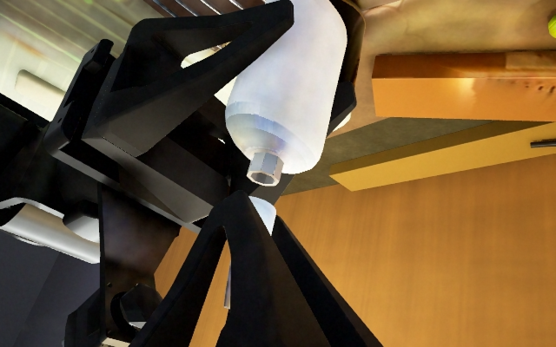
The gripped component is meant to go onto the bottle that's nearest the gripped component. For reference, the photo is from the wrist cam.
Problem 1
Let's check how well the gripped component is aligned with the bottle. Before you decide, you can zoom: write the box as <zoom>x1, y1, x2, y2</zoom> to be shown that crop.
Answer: <zoom>160, 120, 360, 320</zoom>
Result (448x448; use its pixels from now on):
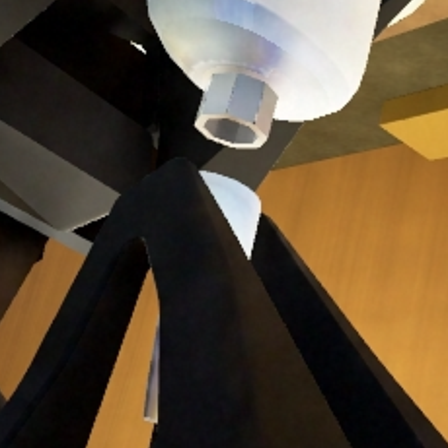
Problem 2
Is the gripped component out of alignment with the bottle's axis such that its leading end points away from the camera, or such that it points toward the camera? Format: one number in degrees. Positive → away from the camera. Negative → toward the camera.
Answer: 7
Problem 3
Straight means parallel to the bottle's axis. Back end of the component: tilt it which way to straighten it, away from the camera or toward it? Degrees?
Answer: Away from the camera, 7°
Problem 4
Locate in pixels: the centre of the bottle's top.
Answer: [230, 131]
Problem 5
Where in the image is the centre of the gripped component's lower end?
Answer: [210, 197]
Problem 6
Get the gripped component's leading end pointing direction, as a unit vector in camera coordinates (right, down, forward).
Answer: [0.20, -0.82, 0.53]
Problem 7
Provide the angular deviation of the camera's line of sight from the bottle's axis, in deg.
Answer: 66 degrees
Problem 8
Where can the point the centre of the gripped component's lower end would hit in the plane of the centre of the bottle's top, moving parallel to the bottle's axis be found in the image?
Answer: [229, 133]
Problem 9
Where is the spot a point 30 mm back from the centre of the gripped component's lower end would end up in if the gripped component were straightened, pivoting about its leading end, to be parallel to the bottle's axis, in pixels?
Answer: [154, 385]
